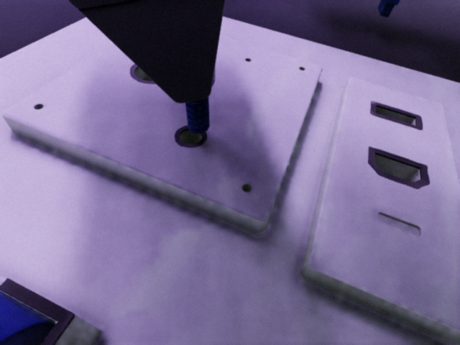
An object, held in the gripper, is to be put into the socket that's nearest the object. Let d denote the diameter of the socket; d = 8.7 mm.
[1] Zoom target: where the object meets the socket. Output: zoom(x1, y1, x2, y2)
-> zoom(150, 70, 250, 170)
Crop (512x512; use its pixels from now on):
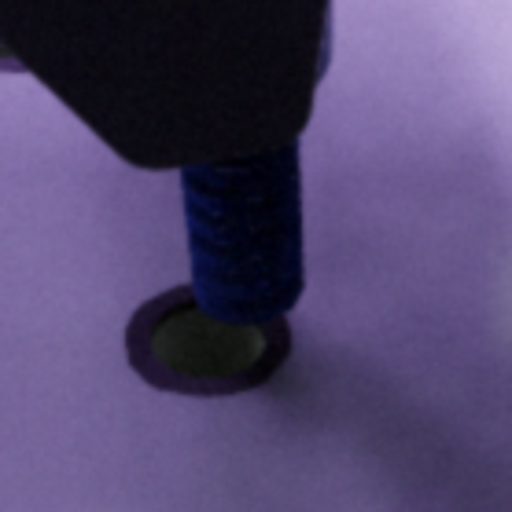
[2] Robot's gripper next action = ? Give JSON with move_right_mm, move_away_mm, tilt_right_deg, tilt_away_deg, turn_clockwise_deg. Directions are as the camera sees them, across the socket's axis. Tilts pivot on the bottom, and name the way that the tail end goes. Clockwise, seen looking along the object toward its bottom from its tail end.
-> {"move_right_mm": -3.1, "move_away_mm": -0.8, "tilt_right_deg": 4, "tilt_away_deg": 1, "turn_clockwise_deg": 0}
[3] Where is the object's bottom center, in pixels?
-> (249, 289)
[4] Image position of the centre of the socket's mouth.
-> (208, 337)
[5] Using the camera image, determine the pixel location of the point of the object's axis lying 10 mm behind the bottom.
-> (241, 183)
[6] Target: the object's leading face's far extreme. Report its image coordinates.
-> (248, 251)
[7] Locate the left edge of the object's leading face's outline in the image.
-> (193, 290)
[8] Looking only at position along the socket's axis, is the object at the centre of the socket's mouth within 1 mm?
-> No
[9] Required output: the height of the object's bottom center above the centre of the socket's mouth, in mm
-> 4.3 mm
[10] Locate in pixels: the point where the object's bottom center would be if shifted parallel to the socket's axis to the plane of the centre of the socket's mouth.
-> (248, 331)
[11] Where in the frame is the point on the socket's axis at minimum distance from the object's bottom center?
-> (207, 295)
